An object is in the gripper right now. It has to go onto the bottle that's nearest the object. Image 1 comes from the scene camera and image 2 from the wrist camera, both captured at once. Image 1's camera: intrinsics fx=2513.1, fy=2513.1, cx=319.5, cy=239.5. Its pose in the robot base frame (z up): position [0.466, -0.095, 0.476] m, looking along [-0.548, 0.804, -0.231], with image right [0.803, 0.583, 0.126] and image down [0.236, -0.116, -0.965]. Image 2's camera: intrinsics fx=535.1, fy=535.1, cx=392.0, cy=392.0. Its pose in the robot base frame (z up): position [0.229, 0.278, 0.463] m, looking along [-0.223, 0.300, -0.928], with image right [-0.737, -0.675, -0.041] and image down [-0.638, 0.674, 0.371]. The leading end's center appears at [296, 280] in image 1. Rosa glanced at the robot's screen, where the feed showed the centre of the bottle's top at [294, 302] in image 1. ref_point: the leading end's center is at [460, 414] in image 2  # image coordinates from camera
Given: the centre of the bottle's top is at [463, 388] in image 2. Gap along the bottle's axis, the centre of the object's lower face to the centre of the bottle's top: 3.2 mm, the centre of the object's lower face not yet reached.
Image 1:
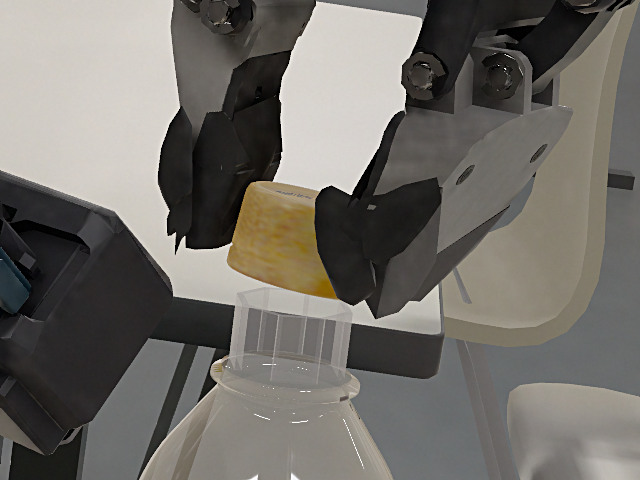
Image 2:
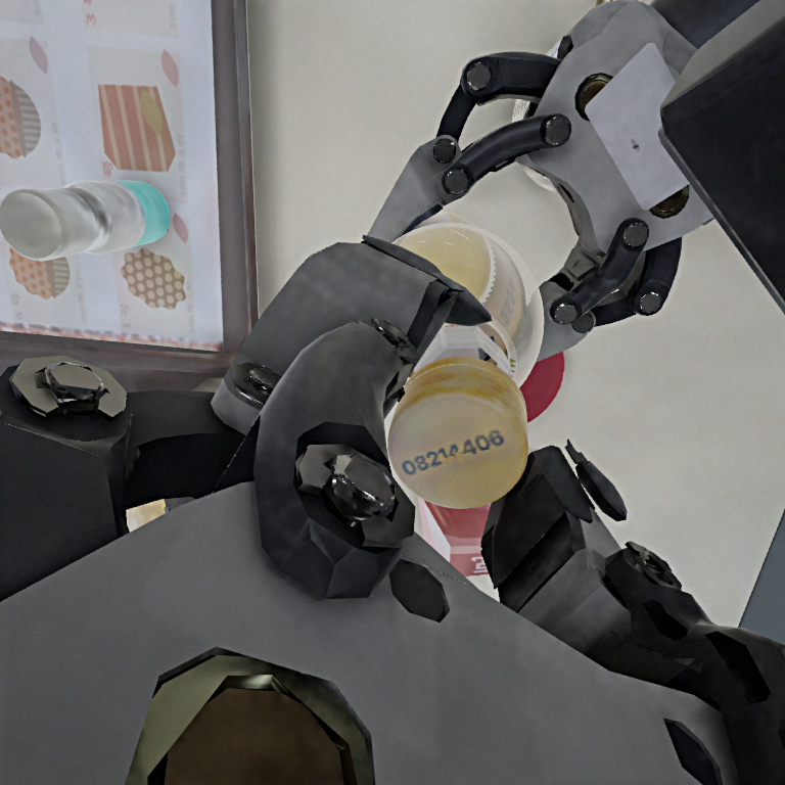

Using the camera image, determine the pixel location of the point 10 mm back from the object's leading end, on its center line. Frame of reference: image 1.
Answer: [308, 232]

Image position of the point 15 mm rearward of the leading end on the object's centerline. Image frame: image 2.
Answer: [456, 449]

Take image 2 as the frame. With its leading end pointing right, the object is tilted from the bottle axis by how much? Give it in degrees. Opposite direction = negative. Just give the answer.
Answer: 9

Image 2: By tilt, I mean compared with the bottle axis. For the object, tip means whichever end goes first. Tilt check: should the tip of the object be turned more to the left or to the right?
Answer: left

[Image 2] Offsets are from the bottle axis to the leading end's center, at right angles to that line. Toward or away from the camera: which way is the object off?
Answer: Away from the camera

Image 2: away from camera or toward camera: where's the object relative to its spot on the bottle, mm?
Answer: away from camera, 4.8 mm

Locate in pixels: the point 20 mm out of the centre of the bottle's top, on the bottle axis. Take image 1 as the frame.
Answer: [306, 205]

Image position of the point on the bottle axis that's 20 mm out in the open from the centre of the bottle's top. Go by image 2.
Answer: [471, 425]

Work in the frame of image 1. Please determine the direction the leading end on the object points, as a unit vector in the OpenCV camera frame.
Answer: [-0.25, 0.96, 0.13]

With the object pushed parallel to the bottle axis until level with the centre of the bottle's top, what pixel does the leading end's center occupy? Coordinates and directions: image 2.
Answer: [459, 408]

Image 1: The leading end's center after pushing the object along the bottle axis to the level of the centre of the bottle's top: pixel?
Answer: [294, 296]

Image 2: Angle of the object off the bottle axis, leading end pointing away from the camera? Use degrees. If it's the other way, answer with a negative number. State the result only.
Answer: -3

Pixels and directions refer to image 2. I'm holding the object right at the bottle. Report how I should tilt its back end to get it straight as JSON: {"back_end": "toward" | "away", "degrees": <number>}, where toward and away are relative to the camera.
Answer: {"back_end": "toward", "degrees": 3}

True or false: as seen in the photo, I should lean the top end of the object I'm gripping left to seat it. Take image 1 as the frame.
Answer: True

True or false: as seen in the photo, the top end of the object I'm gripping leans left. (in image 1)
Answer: False
